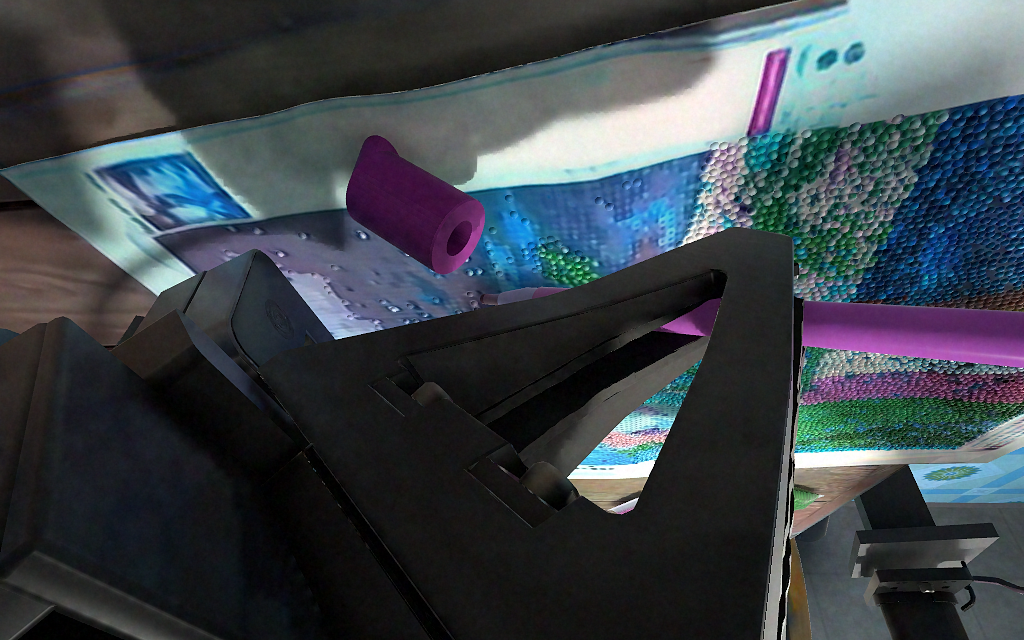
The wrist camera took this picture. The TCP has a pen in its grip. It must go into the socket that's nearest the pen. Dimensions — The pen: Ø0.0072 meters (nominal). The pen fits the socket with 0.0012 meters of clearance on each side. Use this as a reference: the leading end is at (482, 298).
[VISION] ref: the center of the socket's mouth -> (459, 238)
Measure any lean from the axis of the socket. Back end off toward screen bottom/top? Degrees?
Toward screen top, 22°
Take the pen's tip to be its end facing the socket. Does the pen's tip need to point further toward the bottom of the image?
No
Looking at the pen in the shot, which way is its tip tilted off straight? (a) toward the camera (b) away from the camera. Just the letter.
b
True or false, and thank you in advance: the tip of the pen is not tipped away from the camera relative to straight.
False
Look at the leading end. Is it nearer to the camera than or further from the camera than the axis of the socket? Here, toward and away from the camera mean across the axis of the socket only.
further
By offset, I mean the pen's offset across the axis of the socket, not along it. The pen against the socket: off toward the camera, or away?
away
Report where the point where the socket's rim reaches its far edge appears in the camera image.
(466, 243)
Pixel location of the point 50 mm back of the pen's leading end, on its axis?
(697, 315)
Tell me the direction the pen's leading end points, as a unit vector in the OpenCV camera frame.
[-0.80, -0.08, 0.59]
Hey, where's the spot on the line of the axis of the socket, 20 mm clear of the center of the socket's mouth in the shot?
(526, 278)
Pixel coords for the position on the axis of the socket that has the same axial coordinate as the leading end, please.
(500, 263)
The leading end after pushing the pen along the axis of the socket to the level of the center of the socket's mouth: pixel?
(442, 273)
